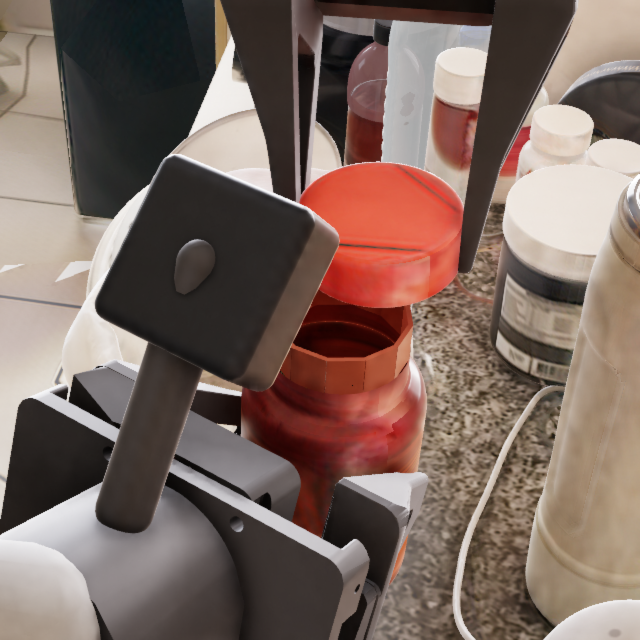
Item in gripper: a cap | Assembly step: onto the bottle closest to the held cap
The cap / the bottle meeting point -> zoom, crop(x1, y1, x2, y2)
crop(170, 110, 510, 450)
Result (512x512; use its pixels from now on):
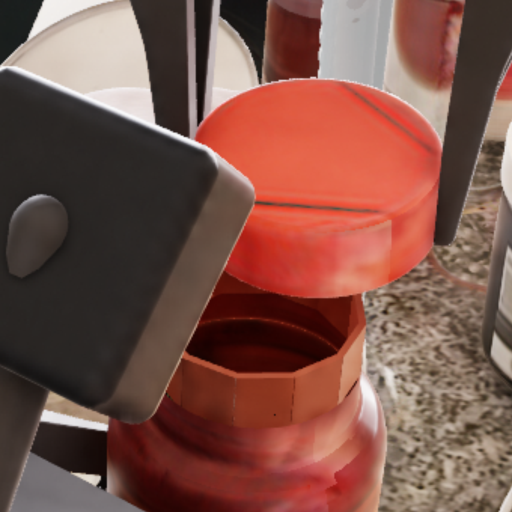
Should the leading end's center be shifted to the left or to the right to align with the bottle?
left
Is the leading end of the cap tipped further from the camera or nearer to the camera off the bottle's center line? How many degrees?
further, 1°
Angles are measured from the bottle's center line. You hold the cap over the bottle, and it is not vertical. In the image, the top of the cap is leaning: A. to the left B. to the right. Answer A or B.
A
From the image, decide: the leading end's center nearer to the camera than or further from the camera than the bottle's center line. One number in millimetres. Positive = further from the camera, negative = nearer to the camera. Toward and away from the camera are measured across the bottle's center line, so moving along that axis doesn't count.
10.6
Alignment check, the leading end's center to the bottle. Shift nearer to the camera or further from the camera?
nearer
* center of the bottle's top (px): (257, 305)
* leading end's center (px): (315, 218)
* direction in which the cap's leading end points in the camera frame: [0.01, 0.74, 0.67]
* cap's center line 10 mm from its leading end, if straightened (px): (318, 175)
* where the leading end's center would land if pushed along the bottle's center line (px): (310, 273)
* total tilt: 3°
